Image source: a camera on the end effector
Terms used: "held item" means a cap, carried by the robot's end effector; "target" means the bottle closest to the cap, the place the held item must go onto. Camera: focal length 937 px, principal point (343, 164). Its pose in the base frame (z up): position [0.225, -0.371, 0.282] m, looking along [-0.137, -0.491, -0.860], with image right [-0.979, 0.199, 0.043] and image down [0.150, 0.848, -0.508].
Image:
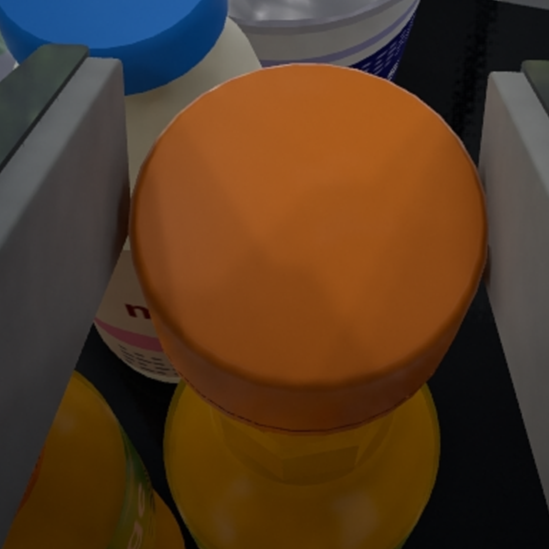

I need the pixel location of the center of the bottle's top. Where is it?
(304, 362)
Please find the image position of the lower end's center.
(306, 279)
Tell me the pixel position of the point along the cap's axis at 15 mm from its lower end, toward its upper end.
(310, 221)
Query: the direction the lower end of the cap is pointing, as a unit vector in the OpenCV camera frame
[-0.06, 0.46, 0.89]
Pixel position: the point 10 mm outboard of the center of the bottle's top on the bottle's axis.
(305, 336)
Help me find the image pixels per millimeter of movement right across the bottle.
7.2
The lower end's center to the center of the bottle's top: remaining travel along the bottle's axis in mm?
35.9 mm
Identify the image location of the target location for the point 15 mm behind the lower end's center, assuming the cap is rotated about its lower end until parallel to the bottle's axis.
(308, 212)
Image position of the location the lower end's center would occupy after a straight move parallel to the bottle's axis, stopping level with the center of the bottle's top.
(304, 384)
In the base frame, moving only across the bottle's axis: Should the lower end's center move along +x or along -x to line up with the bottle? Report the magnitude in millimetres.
-x, 0.6 mm
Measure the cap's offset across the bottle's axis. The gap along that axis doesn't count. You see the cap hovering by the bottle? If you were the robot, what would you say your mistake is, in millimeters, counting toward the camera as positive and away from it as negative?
+3.2 mm
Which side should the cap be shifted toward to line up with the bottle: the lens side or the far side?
the far side
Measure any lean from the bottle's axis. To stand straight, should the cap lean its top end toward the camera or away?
away
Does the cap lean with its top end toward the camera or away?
toward
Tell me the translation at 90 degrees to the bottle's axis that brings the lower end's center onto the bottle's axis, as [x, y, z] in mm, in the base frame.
[-0.6, -3.1, 0.0]
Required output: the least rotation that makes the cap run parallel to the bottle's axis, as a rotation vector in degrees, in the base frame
[3, 0, 0]
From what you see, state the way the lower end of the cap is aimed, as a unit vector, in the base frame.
[0.00, -0.06, -1.00]
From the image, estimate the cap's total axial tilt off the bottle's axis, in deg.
3 deg
